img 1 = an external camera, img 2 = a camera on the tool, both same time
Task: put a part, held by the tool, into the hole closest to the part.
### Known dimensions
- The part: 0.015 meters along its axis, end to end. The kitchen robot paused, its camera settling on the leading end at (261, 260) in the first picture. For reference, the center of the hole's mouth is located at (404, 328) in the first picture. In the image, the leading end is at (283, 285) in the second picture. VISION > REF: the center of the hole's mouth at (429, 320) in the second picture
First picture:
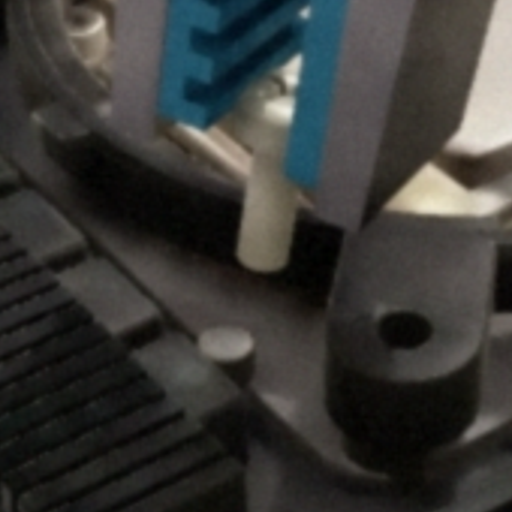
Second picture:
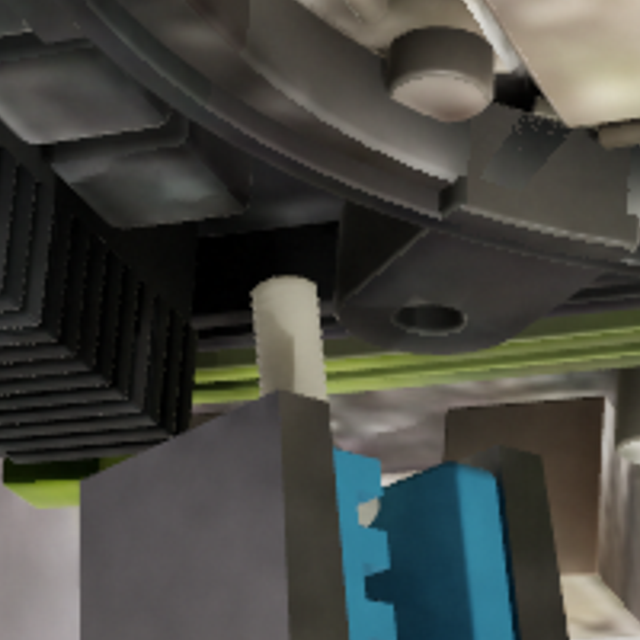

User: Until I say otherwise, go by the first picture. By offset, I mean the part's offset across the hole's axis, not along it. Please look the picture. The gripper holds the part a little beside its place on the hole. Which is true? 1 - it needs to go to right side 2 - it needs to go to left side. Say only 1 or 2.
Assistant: 1

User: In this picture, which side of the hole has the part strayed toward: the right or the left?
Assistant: It has strayed toward the left.

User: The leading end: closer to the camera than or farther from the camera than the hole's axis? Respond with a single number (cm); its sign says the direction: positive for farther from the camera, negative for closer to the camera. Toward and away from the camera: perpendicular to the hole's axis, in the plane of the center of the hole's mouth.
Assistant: +0.6

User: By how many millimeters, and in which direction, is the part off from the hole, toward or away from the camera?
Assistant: 6 mm away from the camera

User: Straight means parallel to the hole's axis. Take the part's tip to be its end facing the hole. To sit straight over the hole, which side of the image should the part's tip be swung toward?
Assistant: Right
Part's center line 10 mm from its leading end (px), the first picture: (279, 151)
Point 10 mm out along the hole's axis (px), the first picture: (407, 220)
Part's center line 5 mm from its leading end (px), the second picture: (290, 364)
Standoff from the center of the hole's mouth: 0.2 cm
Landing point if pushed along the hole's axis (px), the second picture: (285, 256)
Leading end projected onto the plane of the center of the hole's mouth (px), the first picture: (261, 279)
